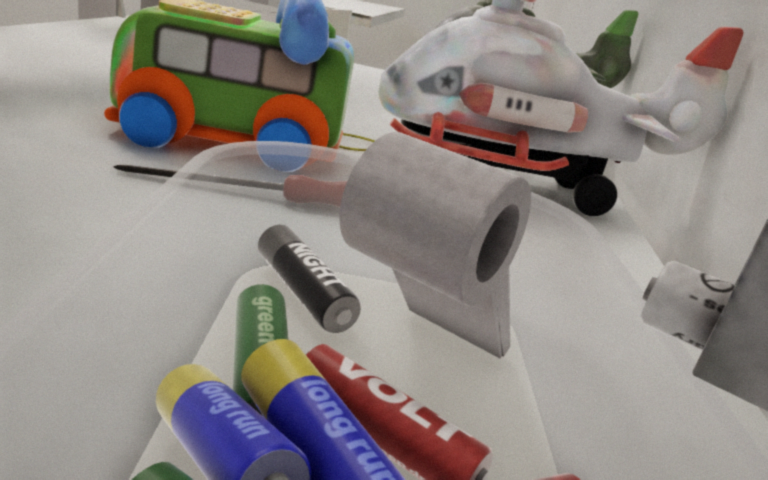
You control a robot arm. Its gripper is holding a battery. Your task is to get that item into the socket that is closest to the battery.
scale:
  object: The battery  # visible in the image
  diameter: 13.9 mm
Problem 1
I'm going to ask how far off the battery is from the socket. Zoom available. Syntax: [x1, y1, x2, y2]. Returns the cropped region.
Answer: [370, 70, 700, 400]
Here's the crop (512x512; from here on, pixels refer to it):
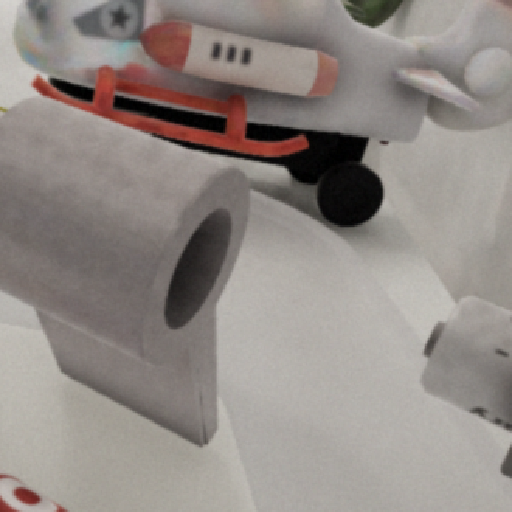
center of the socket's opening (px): [199, 269]
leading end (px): [431, 338]
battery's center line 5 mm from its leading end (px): [470, 355]
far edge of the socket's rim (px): [217, 276]
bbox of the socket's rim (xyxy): [164, 207, 231, 330]
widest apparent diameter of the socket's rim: 132 px
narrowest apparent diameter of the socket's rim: 42 px
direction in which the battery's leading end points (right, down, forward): [-0.79, -0.39, 0.47]
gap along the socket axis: 33.7 mm
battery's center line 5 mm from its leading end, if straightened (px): [470, 354]
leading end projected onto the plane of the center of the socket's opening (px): [200, 241]
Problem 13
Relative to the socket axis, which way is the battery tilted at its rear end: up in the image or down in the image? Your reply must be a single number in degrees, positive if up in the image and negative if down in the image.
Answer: -1
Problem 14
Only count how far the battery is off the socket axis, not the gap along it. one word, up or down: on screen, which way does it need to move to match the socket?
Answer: down
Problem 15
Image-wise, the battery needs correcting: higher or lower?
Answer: Lower
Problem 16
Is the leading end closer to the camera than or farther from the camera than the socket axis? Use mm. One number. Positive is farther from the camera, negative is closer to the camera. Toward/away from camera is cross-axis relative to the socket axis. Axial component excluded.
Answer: -4.5
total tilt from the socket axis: 1°
